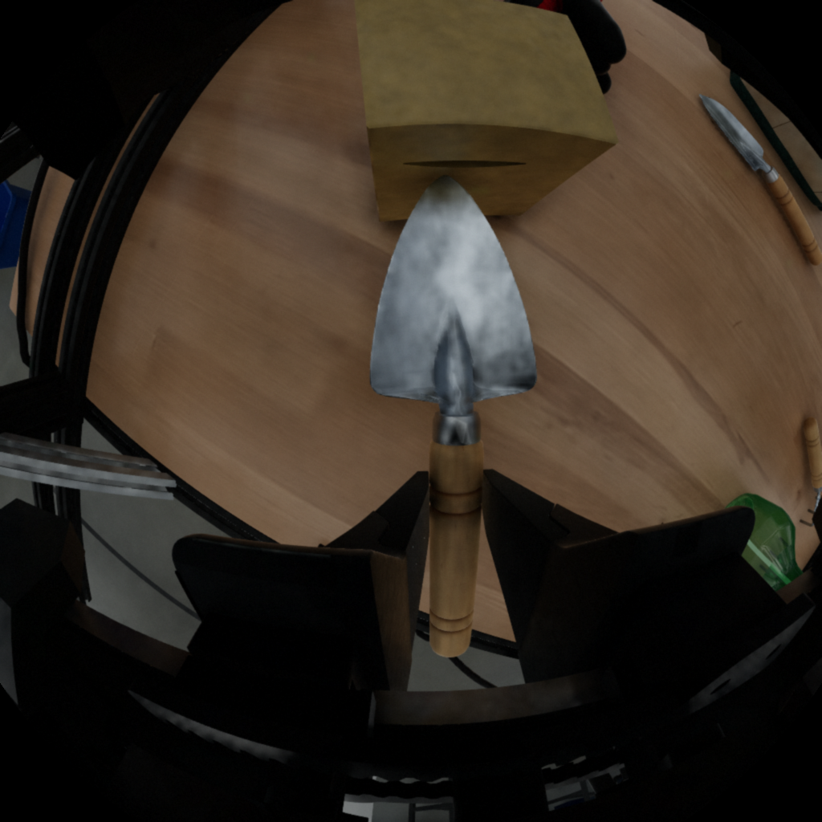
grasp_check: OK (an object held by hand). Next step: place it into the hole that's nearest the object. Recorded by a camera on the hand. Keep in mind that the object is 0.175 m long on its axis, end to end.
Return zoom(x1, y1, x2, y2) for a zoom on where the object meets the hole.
zoom(200, 10, 690, 500)
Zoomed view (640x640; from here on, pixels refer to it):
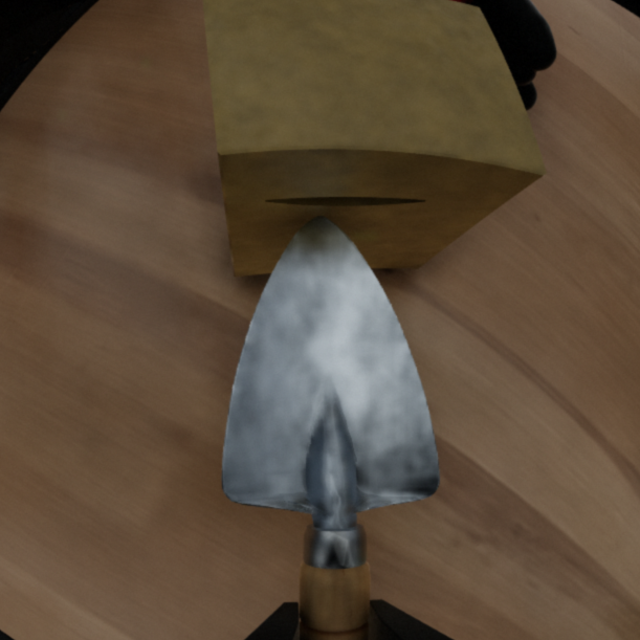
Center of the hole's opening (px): [346, 201]
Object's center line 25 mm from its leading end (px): [325, 303]
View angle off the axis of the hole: 64.3°
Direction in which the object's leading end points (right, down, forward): [-0.03, -0.99, -0.15]
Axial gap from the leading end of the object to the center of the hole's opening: 0.13 cm
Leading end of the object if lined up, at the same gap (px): [347, 206]
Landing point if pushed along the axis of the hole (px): [319, 211]

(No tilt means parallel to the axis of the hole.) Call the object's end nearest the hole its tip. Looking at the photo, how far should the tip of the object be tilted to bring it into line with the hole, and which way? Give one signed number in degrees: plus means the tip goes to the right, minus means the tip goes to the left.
-3.7°

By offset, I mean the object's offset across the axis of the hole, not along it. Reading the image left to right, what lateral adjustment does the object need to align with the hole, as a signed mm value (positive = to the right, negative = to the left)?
+7.0 mm

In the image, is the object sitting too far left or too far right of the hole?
Left

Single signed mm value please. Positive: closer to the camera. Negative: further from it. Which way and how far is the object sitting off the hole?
-4.4

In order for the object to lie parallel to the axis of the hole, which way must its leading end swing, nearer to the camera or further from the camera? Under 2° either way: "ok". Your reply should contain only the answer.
Nearer
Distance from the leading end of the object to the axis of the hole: 0.83 cm
